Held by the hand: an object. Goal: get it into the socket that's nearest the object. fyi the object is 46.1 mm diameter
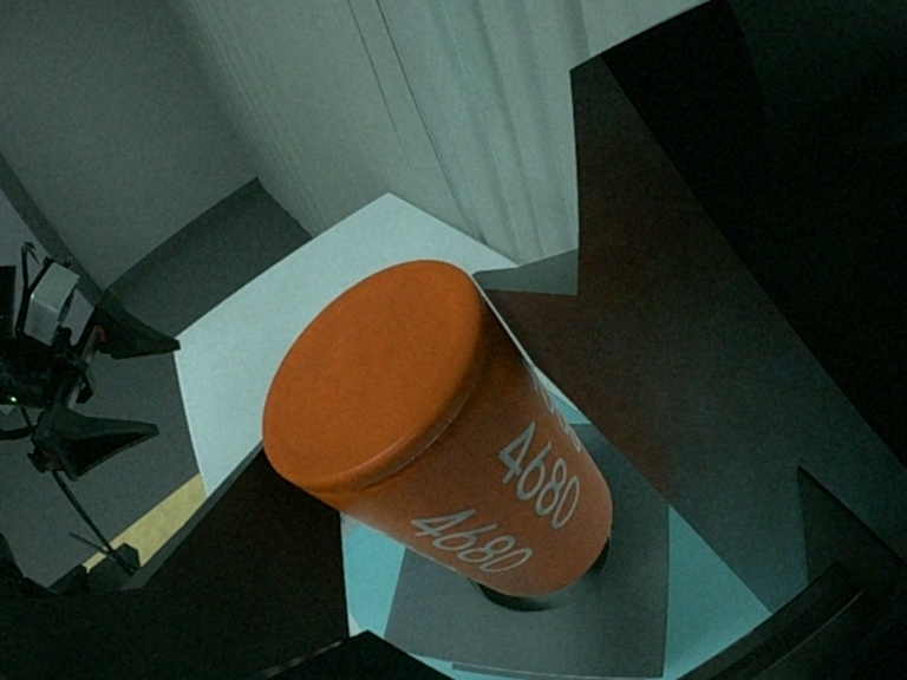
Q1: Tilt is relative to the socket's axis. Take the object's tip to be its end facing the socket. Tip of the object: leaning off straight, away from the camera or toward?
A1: Toward
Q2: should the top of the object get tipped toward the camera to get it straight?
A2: yes
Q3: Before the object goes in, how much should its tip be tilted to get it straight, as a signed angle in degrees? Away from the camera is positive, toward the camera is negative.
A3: +5°
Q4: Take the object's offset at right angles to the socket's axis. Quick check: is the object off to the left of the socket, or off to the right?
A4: It's off to the right.
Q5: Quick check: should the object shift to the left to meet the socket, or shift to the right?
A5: It should shift to the left.
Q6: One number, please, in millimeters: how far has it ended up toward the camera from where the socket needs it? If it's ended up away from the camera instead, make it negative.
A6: +3.0 mm
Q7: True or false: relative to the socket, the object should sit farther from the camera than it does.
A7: True
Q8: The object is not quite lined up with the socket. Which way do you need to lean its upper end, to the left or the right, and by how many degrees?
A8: To the right, 13°
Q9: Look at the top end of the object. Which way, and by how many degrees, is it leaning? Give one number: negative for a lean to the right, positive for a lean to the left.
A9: +13°
